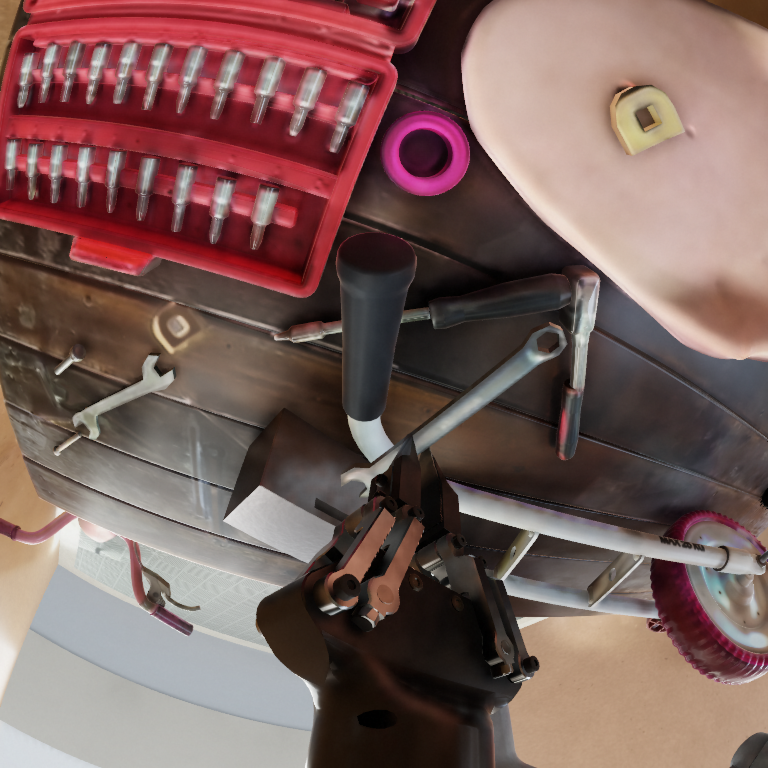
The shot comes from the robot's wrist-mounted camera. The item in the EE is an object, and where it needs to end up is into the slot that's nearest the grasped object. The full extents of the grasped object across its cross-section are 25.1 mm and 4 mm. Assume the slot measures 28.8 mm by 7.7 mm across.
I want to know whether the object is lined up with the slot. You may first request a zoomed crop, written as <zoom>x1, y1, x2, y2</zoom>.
<zoom>260, 380, 480, 600</zoom>
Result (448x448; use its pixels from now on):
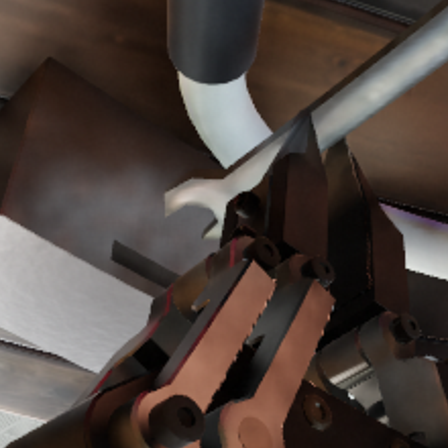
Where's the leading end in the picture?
(183, 223)
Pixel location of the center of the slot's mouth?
(151, 270)
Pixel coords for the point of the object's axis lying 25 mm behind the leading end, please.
(237, 186)
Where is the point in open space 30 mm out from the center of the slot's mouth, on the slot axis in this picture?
(217, 222)
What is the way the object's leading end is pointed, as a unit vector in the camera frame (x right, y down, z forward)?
[-0.65, 0.58, 0.50]
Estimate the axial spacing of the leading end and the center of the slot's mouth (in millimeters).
14.5 mm
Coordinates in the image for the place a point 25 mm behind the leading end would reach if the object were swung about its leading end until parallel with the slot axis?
(240, 180)
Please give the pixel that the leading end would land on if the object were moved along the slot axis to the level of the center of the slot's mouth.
(154, 246)
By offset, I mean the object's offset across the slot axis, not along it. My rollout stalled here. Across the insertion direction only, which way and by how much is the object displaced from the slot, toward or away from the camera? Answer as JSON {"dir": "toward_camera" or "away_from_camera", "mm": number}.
{"dir": "away_from_camera", "mm": 7.8}
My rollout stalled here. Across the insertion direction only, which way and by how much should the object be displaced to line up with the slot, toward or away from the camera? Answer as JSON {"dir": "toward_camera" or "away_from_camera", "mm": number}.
{"dir": "toward_camera", "mm": 7.8}
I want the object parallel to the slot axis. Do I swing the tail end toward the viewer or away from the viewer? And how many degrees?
away, 6°
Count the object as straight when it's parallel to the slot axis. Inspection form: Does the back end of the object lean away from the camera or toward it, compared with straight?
The back end leans 6° toward the camera.
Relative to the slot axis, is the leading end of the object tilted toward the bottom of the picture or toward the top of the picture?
up
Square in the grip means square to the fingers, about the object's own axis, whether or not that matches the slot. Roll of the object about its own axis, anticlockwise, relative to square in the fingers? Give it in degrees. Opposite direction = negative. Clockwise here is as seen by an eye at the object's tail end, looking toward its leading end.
0
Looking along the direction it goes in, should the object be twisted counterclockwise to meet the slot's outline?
Yes.
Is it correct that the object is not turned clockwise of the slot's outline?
No
